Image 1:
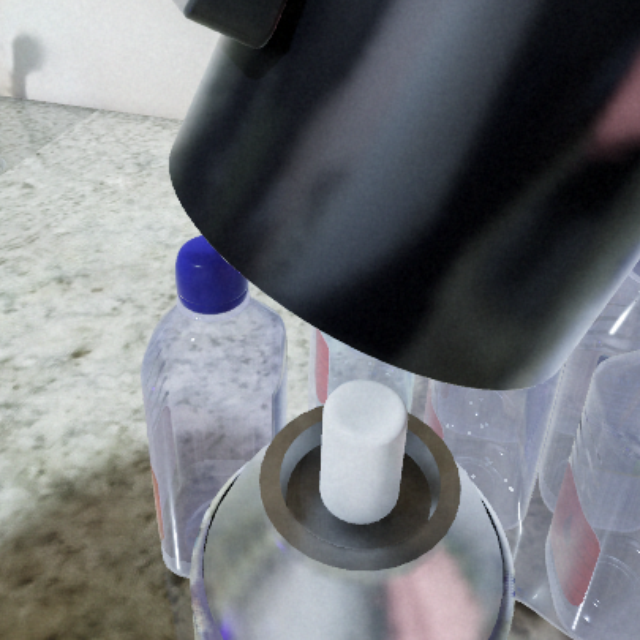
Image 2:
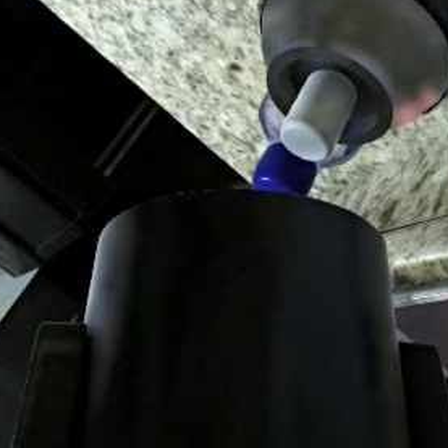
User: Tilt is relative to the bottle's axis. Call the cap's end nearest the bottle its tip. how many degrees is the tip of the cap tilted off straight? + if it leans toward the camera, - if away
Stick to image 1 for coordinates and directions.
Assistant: +7.9°

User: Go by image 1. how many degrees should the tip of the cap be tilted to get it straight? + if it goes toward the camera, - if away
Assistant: -7.9°

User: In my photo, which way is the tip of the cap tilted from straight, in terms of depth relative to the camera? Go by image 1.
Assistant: Toward the camera

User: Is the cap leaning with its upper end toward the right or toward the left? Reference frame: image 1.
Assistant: Its upper end is leaning toward the right.
